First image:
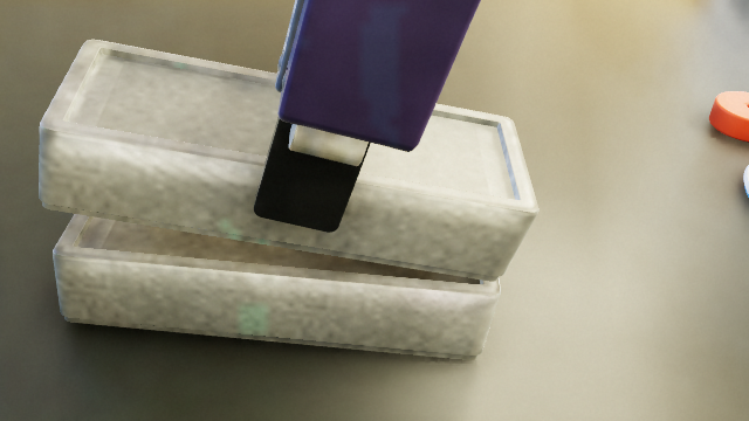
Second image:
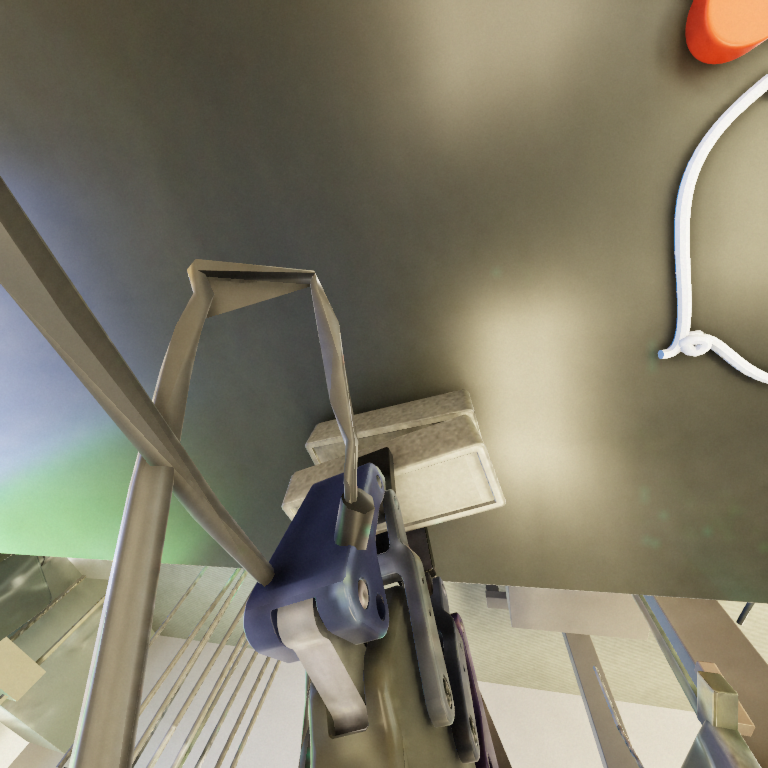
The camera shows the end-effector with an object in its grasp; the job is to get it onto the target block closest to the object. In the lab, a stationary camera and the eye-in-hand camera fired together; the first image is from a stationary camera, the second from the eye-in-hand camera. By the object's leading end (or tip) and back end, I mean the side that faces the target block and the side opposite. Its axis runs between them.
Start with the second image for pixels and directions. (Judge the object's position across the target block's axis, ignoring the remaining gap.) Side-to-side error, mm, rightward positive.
0.6 mm
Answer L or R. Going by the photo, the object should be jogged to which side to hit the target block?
L
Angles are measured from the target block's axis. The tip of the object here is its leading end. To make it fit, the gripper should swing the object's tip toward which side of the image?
Right
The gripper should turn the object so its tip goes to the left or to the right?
So the tip goes to the right.
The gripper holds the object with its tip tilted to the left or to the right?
The tip is tilted to the left.
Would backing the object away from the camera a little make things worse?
Yes
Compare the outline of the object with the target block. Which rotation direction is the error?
Counterclockwise
